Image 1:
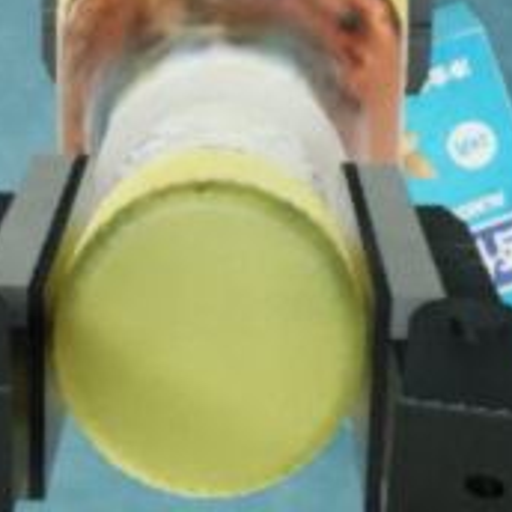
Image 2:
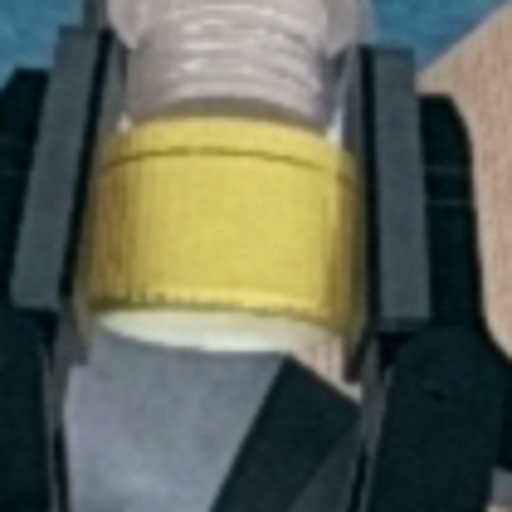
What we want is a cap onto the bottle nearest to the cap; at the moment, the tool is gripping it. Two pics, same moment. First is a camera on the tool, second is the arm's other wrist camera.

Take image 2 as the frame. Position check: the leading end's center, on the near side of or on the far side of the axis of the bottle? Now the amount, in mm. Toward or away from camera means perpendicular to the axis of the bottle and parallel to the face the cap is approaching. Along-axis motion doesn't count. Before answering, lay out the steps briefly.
Image 2: leading end at (228,159), bottle at (228,143)
Image 1: leading end at (212,284), bottle at (215,251)
Let g be the gap along the axis, d the offset away from image 2's camera, and s the offset to the right in image 2
s ≈ 0.1 mm
In image 2 it looks 1.9 mm out along the axis: 0.89 g + 0.45 d = 1.9
In image 1 it looks 3.6 mm out along the axis: 0.37 g - 0.93 d + 0.09 s = 3.6
Solving: g = 3.4 mm, d = -2.5 mm
So: 2.5 mm to the near side
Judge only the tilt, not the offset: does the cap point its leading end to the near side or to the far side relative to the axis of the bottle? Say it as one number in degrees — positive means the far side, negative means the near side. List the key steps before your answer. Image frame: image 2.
If it were straight, the cap would be seen about 64° from end-on
It's seen about 72° from end-on
Its tail end leans 72 - 64 = 8° to the far side, so its leading end points to the near side
So: -8
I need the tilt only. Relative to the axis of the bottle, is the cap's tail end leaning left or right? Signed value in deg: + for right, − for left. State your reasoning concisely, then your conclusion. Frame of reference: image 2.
Leading end at (228,159)
20 mm back along its center line: (218,320)
If it were straight, that would be at (223,314)
The difference has a component of 5.2 px left
At about 8.74 px/mm, that's 5.2 / 8.74 = 0.6 mm
Its tail end leans asin(0.6 / 20) = 2° that way, so its leading end points right
So: -2
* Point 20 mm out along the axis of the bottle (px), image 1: (206,326)
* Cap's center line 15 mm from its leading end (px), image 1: (210,324)
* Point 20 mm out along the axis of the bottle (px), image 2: (223,294)
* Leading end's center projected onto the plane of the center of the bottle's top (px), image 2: (229,134)
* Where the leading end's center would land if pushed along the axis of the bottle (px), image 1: (213,272)
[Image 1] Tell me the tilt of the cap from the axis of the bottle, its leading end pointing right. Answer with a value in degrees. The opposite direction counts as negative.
-1
